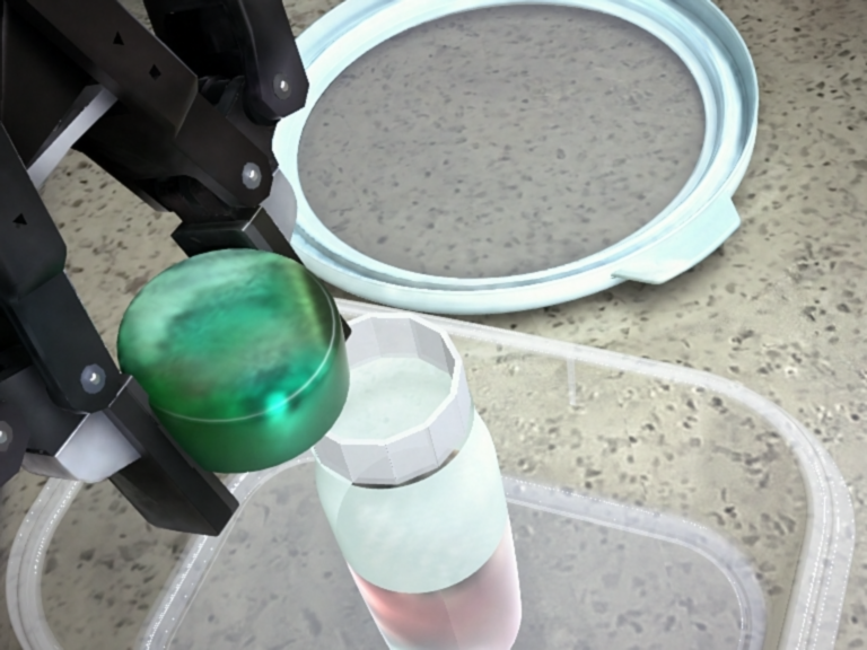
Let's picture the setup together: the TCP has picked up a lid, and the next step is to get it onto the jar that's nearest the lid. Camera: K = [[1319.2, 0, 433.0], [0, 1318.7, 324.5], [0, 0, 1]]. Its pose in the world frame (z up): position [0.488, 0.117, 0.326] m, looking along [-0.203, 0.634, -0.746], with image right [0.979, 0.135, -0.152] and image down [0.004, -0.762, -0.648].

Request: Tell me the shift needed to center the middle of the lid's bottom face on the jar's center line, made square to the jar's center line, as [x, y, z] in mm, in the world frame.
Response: [20.5, 17.1, 0.0]

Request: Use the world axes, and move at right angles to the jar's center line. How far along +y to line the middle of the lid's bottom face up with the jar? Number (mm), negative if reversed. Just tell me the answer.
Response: 17.1

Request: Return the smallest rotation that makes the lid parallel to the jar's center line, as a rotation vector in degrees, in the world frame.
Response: [-3, -7, 0]

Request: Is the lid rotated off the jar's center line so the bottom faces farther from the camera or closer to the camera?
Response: Farther

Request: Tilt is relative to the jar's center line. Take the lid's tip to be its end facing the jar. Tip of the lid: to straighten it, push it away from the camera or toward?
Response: Toward

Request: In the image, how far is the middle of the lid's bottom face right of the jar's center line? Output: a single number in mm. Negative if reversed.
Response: -26.0

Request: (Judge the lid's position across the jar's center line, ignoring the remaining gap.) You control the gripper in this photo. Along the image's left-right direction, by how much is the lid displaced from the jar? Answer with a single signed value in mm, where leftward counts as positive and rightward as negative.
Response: +26.0 mm

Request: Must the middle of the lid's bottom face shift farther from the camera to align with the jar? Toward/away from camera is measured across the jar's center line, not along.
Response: Yes

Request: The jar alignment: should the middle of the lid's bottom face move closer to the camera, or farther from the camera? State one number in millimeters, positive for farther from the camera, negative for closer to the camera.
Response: 6.2

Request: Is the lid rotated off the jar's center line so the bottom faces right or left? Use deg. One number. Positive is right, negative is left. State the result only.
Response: -5
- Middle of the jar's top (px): (377, 376)
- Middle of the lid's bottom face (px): (242, 383)
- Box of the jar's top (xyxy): [294, 312, 461, 445]
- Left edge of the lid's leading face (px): (136, 414)
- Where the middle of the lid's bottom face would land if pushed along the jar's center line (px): (266, 440)
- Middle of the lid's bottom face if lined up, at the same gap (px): (359, 317)
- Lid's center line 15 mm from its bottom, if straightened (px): (221, 333)
